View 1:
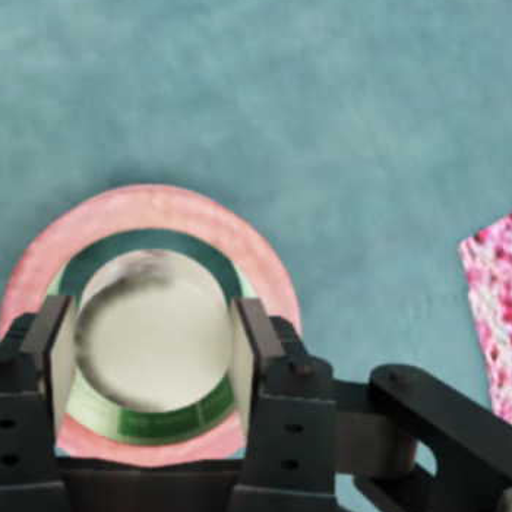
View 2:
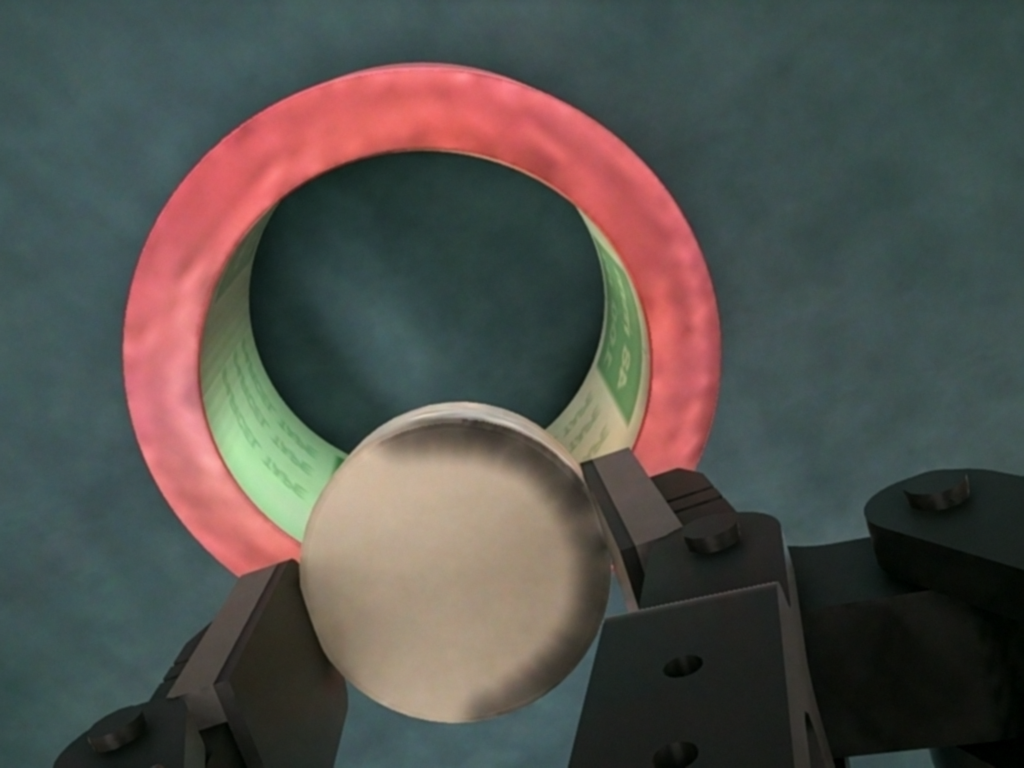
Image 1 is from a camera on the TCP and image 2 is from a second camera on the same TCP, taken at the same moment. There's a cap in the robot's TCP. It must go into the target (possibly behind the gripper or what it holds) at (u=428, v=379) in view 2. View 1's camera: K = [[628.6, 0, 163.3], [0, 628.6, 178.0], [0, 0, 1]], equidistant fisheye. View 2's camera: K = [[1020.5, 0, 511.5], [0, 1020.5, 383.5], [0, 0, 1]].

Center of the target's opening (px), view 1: (150, 343)
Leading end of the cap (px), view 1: (153, 316)
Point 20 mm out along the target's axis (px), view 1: (150, 362)
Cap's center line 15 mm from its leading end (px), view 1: (152, 342)
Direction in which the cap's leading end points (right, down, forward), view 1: [-0.01, -0.25, 0.97]
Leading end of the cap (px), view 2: (460, 538)
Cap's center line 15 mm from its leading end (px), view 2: (456, 567)
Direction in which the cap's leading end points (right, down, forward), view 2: [-0.01, -0.10, 0.99]
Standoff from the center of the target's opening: 27.9 mm
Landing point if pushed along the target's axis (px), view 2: (456, 464)
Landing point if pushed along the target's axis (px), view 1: (152, 295)
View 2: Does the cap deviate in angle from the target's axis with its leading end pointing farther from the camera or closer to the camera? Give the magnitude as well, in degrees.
Farther, 13 degrees
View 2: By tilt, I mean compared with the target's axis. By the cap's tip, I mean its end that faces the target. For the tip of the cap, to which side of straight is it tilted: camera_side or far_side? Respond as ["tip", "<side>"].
["tip", "far_side"]
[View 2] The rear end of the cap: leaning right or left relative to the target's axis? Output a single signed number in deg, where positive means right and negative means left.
-3
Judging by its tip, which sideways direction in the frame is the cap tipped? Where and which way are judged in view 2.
Right
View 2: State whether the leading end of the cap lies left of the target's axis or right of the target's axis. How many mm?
Right, 4.2 mm
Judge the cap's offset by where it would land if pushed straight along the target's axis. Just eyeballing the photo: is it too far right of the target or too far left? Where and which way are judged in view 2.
It's too far right.
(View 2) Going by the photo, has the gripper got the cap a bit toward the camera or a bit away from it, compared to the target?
A bit away from the camera, 15.5 mm.
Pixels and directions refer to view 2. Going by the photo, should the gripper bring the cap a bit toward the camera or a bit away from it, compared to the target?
A bit toward the camera, 15.5 mm.
